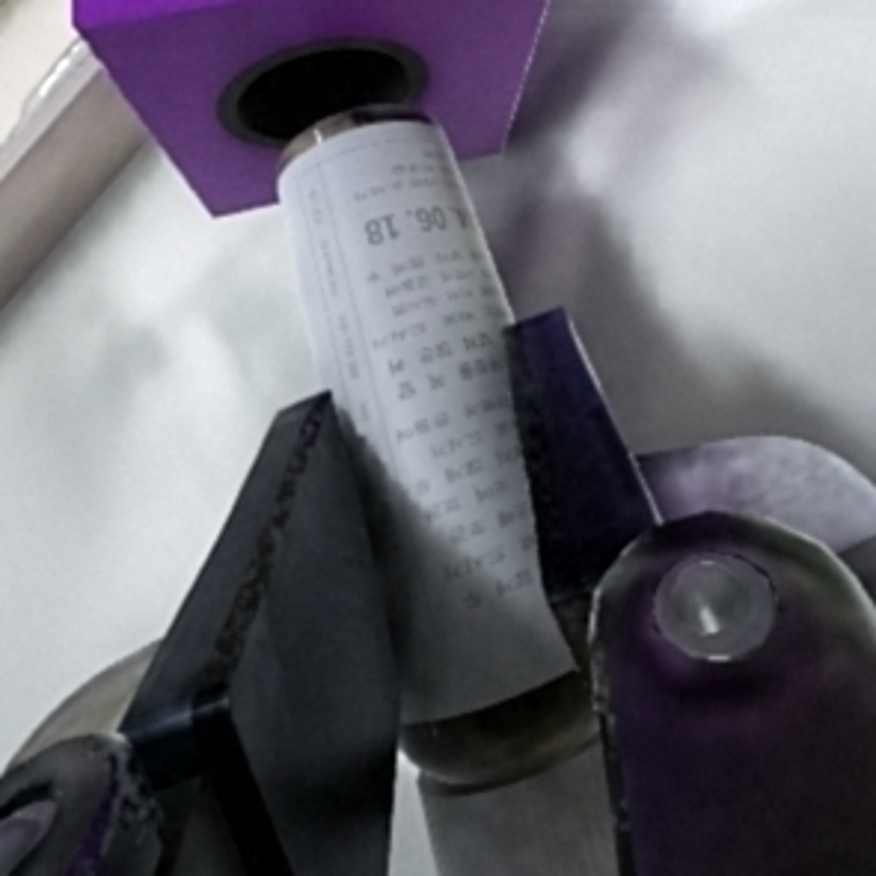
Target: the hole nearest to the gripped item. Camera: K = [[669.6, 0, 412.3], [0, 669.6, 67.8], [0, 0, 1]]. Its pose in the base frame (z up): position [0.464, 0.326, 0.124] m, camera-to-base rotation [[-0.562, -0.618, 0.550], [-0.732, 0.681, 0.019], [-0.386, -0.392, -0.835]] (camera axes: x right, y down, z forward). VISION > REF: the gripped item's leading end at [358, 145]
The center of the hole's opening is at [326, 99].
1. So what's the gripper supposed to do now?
Tilt the gripped item's rear end 3° left and 2° away from the camera, pivoting on its leading end. Shift the gripped item 3.0 mm left and 1.5 mm toward the camera. Then slide it straight in.

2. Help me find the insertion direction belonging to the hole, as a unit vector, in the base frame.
[0.93, -0.38, 0.00]

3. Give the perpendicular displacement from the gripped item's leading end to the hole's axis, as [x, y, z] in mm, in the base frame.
[0.8, 2.0, 2.6]

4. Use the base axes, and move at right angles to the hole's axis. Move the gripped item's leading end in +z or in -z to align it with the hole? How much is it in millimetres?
+z, 2.6 mm

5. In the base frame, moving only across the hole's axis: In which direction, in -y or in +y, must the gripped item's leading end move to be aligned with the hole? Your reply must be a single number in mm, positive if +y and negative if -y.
2.0

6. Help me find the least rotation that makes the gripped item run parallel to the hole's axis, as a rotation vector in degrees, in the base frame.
[0, -1, -3]
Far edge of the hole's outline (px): [335, 136]
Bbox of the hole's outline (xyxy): [237, 48, 410, 140]
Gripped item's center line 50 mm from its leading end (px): [480, 567]
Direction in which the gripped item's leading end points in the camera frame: [-0.29, -0.80, 0.53]
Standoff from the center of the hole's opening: 7.6 mm
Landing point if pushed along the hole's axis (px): [347, 99]
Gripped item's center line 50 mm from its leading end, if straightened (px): [456, 573]
